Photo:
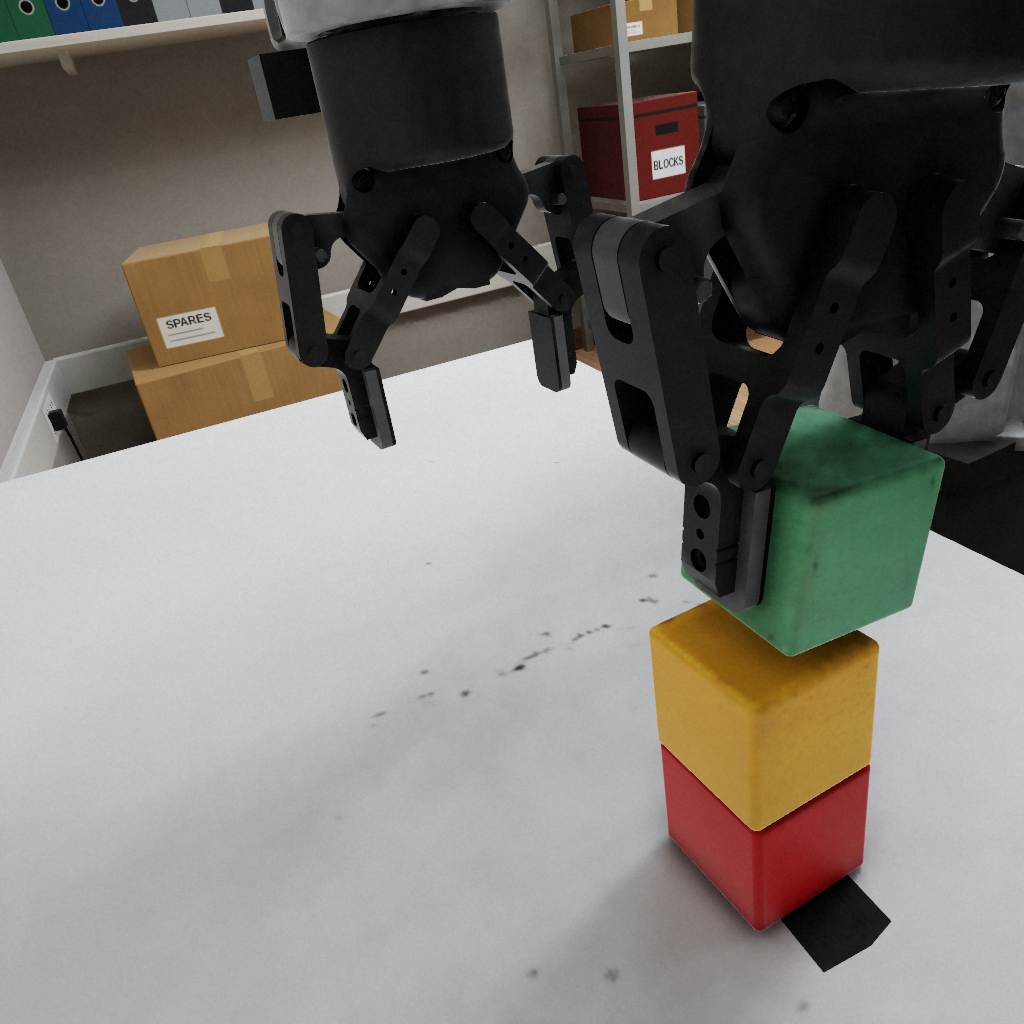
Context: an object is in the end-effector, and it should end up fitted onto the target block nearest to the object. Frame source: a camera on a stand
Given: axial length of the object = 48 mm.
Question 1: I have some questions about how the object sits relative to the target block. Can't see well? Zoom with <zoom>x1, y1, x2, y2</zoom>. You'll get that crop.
<zoom>550, 330, 990, 770</zoom>
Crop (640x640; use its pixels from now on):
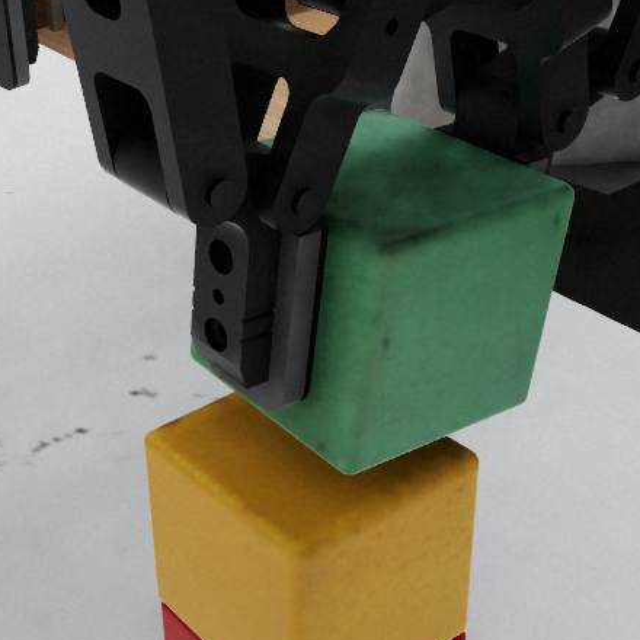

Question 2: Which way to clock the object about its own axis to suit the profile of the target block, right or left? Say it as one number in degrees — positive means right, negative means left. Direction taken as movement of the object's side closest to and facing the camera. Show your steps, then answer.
Across its lower end, its midline runs from [272, 329] to [441, 443]
Matched to the target block, that would run from [271, 330] to [442, 442]
So it's rolled about 1° left
Answer: 1

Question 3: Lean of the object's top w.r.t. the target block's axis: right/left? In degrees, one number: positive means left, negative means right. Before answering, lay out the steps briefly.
Lower end at [350, 382]
30 mm back along its center line: [369, 251]
If it were straight, that would be at [352, 252]
The difference has a component of 17.8 px right
At about 5.53 px/mm, that's 17.8 / 5.53 = 3.2 mm
Its top leans asin(3.2 / 30) = 6° that way, so its lower end points left
Answer: -6

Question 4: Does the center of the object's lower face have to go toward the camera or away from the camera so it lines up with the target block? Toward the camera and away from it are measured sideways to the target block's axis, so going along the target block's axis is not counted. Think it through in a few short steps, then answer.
Lower end at [350, 382], target block at [304, 441]
Gap along the axis ≈ 7.1 mm
Pushed straight on, it lands at [350, 410]
Its miss has a component of 32.5 px away from the camera
Scale that way ≈ 2.94 px/mm
Offset = 32.5 / 2.94 = 11.1 mm
Answer: toward

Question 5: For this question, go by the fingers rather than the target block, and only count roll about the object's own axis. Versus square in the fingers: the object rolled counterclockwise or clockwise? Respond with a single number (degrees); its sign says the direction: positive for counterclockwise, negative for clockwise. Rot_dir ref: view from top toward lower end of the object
-1
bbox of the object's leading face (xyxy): [186, 302, 529, 482]
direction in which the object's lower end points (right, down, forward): [0.04, 0.88, 0.48]
